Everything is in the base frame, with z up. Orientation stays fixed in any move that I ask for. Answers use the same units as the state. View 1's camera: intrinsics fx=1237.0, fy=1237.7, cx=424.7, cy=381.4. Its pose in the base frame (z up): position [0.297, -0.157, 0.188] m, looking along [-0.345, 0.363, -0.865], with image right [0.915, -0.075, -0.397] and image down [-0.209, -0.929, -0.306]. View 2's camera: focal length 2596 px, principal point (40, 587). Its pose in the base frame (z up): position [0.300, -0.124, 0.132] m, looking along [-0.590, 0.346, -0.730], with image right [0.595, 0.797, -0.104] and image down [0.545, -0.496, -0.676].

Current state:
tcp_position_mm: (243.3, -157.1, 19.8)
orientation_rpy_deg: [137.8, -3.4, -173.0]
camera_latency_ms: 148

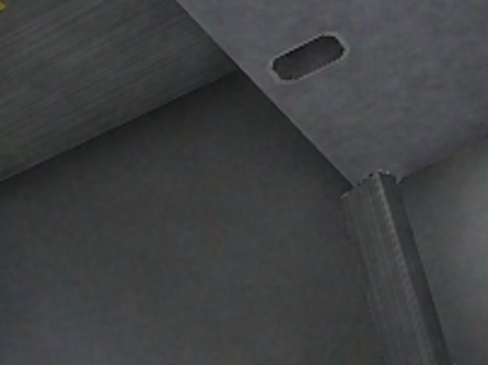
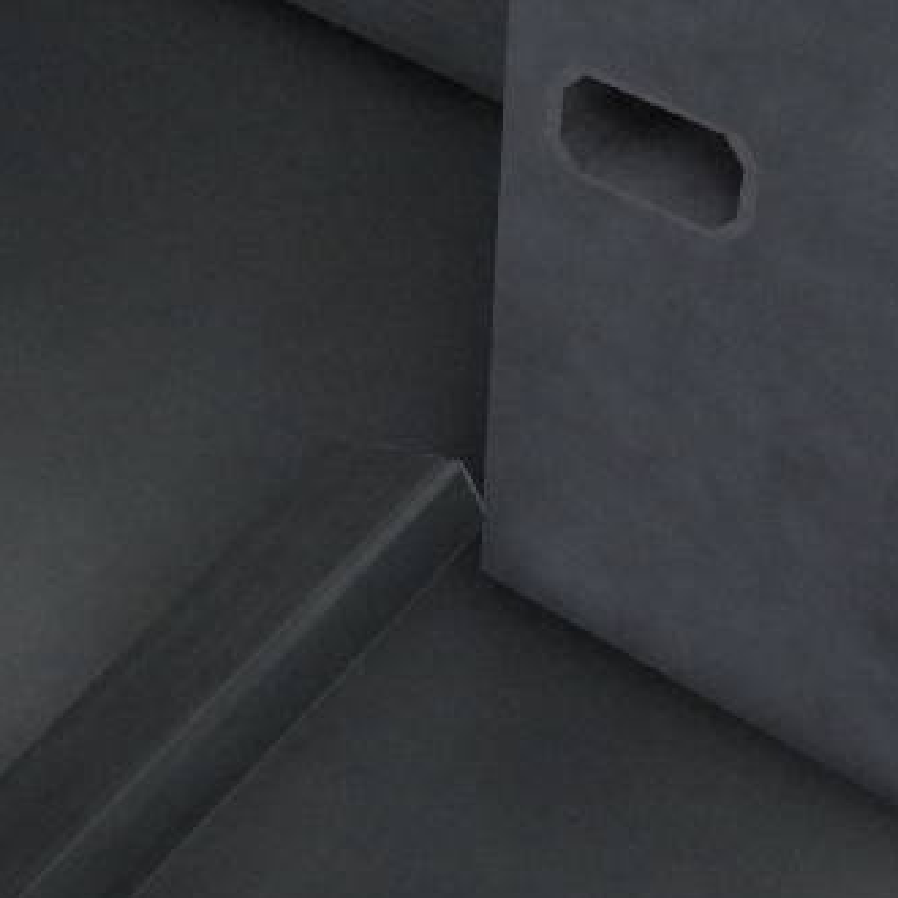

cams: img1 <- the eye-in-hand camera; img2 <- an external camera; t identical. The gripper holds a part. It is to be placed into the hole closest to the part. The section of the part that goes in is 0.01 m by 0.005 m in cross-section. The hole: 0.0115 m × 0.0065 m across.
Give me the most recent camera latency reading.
148 ms
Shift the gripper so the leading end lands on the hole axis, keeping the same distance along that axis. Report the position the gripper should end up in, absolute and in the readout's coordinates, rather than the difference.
(240.6, -157.6, 23.5)
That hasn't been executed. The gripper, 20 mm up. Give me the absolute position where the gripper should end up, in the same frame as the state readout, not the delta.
(243.3, -157.1, 39.8)
